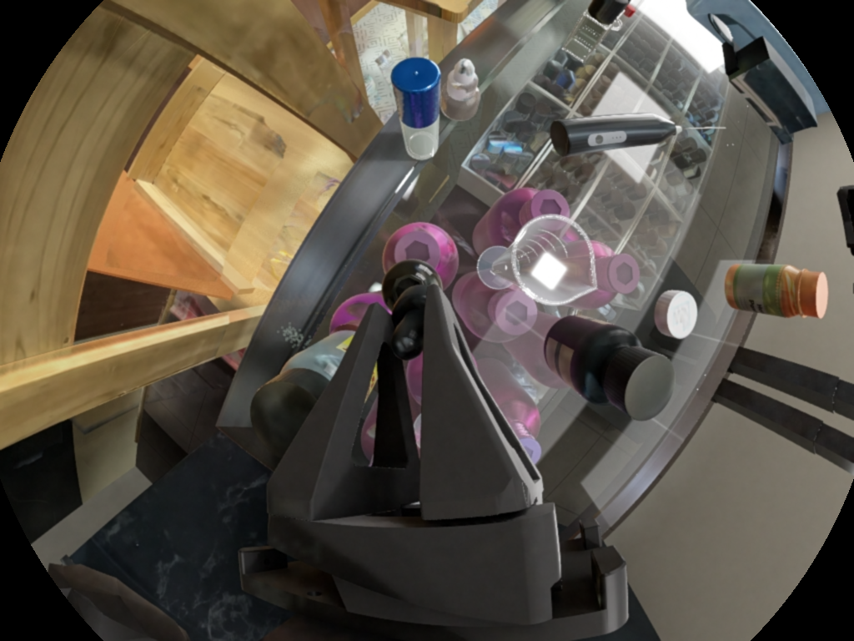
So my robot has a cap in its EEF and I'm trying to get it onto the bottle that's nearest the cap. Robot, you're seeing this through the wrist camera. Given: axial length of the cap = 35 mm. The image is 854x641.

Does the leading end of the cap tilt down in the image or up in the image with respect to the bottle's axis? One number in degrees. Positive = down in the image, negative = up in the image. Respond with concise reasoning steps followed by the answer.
Leading end at (423, 308)
30 mm back along its center line: (407, 344)
If it were straight, that would be at (420, 316)
The difference has a component of 28.2 px down in the image
At about 2.95 px/mm, that's 28.2 / 2.95 = 9.6 mm
Its rear end leans asin(9.6 / 30) = 19° that way, so its leading end points up in the image
So: -19
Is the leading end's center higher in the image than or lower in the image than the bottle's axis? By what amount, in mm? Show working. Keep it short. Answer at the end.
Leading end at (423, 308), bottle at (408, 291)
Gap along the axis ≈ 22.4 mm
Pushed straight on, it lands at (424, 303)
Its miss has a component of 12.1 px down in the image
Scale that way ≈ 2.02 px/mm
Offset = 12.1 / 2.02 = 6.0 mm
So: lower, 6.0 mm
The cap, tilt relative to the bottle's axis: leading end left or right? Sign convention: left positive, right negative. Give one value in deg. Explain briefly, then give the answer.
Leading end at (423, 308)
30 mm back along its center line: (407, 344)
If it were straight, that would be at (420, 316)
The difference has a component of 13.8 px left
At about 2.99 px/mm, that's 13.8 / 2.99 = 4.6 mm
Its rear end leans asin(4.6 / 30) = 9° that way, so its leading end points right
So: -9
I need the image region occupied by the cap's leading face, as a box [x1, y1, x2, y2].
[398, 283, 449, 330]
